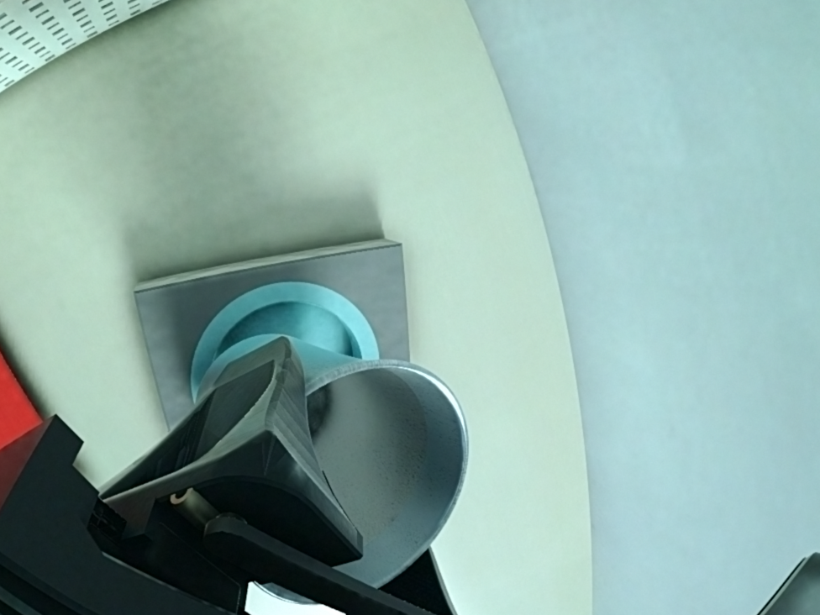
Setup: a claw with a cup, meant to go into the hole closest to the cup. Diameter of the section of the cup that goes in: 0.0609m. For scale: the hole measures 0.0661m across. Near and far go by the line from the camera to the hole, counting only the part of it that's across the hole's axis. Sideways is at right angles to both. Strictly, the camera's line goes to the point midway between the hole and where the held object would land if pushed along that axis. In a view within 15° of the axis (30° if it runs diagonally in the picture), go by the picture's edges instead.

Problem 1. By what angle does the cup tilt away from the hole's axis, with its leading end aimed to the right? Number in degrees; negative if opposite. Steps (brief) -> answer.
Leading end at (263, 404)
50 mm back along its center line: (318, 455)
If it were straight, that would be at (290, 468)
The difference has a component of 31.7 px to the right
At about 3.13 px/mm, that's 31.7 / 3.13 = 10.1 mm
Its tail end leans asin(10.1 / 50) = 12° that way, so its leading end points to the left
=> -12
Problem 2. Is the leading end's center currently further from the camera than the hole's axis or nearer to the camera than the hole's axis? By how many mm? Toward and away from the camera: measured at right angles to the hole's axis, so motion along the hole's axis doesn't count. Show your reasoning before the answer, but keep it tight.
Leading end at (263, 404), hole at (288, 378)
Gap along the axis ≈ 7.4 mm
Pushed straight in, it lands at (261, 397)
Its miss has a component of 5.1 px further from the camera
Scale that way ≈ 2.16 px/mm
Offset = 5.1 / 2.16 = 2.4 mm
=> further, 2.4 mm
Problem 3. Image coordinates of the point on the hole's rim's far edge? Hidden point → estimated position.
(317, 438)
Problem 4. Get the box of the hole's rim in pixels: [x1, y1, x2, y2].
[210, 301, 362, 447]
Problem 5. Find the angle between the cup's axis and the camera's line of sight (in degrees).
29°
